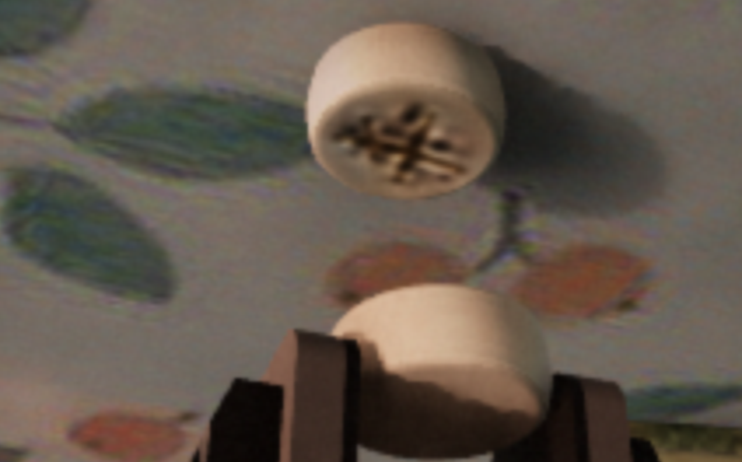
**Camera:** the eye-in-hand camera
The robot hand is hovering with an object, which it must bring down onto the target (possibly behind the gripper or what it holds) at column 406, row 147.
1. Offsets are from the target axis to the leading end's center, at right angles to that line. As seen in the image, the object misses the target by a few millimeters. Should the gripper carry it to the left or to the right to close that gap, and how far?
To the left, 4 mm
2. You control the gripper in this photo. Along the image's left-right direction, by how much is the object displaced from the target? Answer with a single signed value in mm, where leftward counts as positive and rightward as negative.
-4 mm
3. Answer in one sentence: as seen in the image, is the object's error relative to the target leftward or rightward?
Its error is rightward.
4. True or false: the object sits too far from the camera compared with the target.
False
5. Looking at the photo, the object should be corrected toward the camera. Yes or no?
No
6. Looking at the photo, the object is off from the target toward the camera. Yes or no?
Yes
